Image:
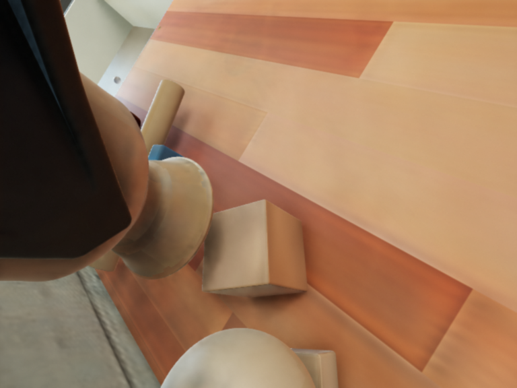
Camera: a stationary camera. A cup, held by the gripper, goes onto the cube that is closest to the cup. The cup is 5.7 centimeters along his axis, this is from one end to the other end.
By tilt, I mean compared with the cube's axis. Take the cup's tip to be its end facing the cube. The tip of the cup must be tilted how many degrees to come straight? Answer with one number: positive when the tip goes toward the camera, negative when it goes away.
+5°

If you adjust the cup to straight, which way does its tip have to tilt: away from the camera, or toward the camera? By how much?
Toward the camera, 5 degrees

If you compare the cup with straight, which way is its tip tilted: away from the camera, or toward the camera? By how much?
Away from the camera, 5 degrees

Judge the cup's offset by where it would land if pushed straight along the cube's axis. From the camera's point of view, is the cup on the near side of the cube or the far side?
The far side.

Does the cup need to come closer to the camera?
Yes.

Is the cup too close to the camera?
No.

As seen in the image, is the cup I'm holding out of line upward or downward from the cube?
upward
